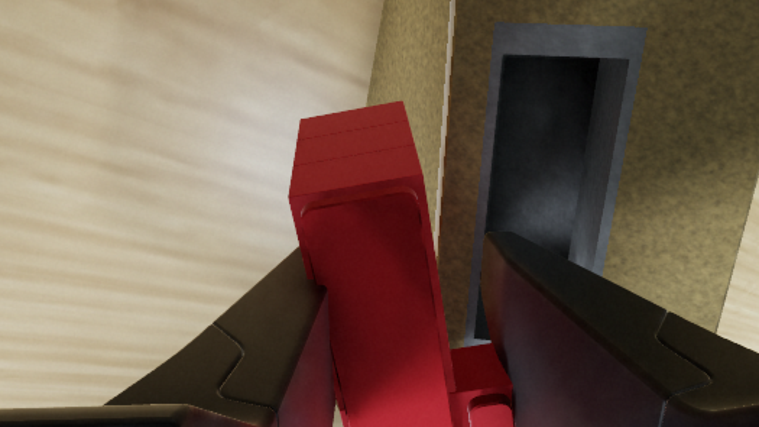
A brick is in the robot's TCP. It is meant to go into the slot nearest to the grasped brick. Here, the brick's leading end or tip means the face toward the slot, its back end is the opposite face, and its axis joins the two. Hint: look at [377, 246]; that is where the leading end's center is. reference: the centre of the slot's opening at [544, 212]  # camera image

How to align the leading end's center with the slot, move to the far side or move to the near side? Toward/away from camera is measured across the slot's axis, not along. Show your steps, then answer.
Leading end at [377, 246], slot at [544, 212]
Gap along the axis ≈ 1.7 mm
Pushed straight in, it lands at [378, 241]
Its miss has a component of 22.0 px to the far side
Scale that way ≈ 5.52 px/mm
Offset = 22.0 / 5.52 = 4.0 mm
Answer: Near side
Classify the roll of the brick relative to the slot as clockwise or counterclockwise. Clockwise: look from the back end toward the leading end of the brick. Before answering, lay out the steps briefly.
Across its leading end, its midline runs from [330, 254] to [425, 238]
Matched to the slot, that would run from [329, 246] to [425, 247]
So it's rolled about 11° counterclockwise
Answer: Counterclockwise
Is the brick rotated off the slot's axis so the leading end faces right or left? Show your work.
Leading end at [377, 246]
30 mm back along its center line: [388, 359]
If it were straight, that would be at [358, 356]
The difference has a component of 29.4 px right
At about 7.8 px/mm, that's 29.4 / 7.8 = 3.8 mm
Its back end leans asin(3.8 / 30) = 7° that way, so its leading end points left
Answer: Left
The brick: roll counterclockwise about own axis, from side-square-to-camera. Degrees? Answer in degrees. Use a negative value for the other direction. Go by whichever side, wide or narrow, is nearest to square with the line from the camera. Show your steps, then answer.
Across its leading end, its midline runs from [330, 254] to [425, 238]
Square to the camera, that would run from [329, 251] to [425, 242]
So it's rolled about 4° counterclockwise
Answer: 4
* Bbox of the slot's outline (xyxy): [473, 54, 629, 347]
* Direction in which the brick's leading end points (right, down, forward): [-0.01, -0.42, 0.91]
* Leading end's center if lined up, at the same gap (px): [545, 217]
